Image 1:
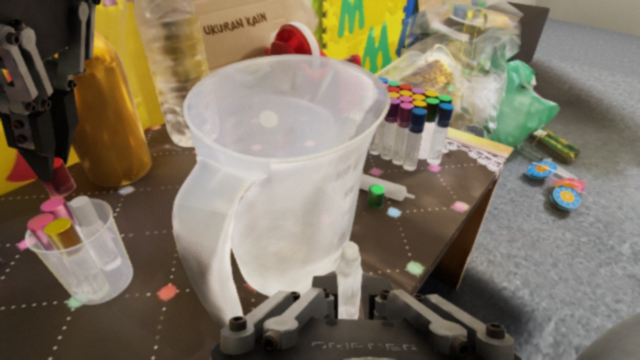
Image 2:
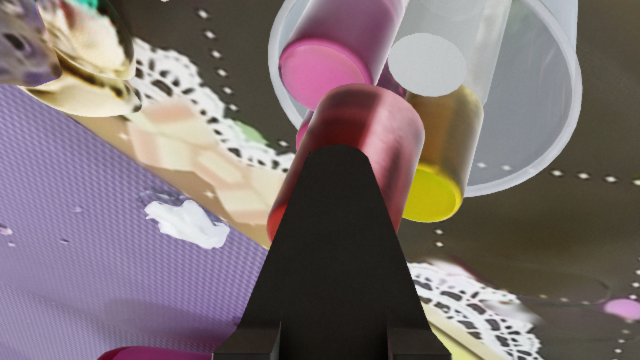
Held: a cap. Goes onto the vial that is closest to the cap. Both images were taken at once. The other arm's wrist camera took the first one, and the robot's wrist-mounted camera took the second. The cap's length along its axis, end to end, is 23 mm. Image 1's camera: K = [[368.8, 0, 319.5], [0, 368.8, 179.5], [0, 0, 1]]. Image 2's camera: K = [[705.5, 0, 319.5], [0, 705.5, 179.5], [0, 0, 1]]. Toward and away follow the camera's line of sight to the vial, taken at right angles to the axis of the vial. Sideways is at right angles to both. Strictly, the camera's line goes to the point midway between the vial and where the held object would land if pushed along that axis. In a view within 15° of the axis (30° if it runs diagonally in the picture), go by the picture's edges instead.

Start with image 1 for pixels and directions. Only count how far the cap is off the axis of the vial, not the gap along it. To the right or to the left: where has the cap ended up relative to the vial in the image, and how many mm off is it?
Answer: To the left, 5.8 mm
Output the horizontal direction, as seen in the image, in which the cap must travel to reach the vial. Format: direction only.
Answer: right
